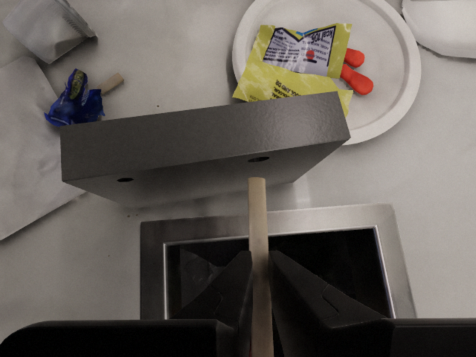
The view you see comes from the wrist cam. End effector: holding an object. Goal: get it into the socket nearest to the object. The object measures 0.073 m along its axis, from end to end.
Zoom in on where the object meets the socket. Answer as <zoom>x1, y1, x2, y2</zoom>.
<zoom>190, 140, 310, 260</zoom>
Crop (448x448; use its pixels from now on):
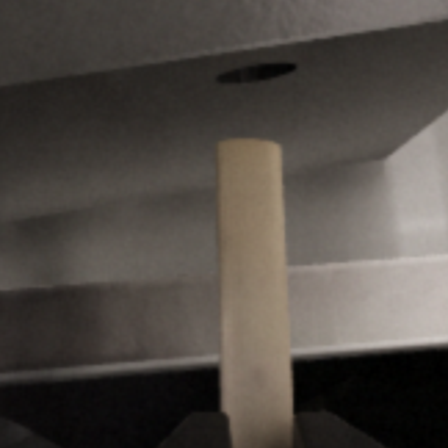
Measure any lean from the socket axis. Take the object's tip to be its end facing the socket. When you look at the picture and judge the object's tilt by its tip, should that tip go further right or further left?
The tip should go further left.
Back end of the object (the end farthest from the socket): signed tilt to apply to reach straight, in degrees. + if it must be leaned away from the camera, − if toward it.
10°
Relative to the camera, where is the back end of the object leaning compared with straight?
Toward the camera
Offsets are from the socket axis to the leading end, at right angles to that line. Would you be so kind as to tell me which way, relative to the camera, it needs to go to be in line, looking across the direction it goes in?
Toward the camera
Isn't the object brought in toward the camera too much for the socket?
No
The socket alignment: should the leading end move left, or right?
Right
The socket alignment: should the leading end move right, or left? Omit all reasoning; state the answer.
Right
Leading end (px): (247, 146)
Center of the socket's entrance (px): (256, 73)
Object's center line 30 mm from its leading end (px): (256, 391)
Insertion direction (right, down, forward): [-0.18, -0.96, 0.22]
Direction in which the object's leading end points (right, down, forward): [-0.01, -0.93, 0.36]
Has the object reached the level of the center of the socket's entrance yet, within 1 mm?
No
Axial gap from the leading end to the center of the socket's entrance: 8.0 mm
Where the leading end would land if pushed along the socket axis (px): (235, 86)
